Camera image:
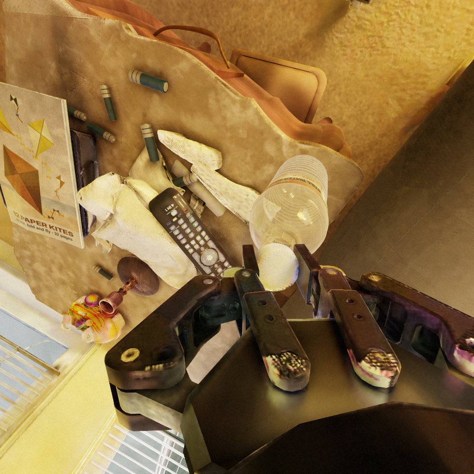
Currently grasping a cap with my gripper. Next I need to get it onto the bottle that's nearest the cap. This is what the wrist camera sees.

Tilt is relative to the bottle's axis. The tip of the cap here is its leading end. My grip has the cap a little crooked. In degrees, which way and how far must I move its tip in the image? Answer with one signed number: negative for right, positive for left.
-17°
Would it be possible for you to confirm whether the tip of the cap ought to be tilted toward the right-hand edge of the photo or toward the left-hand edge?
It ought to be tilted toward the right-hand edge.
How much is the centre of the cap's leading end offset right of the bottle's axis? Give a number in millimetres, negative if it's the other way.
-0.2
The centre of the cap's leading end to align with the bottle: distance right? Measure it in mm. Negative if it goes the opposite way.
0.2
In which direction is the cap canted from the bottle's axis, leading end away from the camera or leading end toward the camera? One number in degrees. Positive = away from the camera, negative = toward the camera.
13
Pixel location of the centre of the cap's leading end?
(273, 264)
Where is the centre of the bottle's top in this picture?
(278, 250)
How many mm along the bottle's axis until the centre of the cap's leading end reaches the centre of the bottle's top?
17.1 mm
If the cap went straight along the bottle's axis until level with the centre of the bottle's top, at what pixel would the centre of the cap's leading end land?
(278, 250)
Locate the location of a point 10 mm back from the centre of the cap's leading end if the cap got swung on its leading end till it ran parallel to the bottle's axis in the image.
(270, 273)
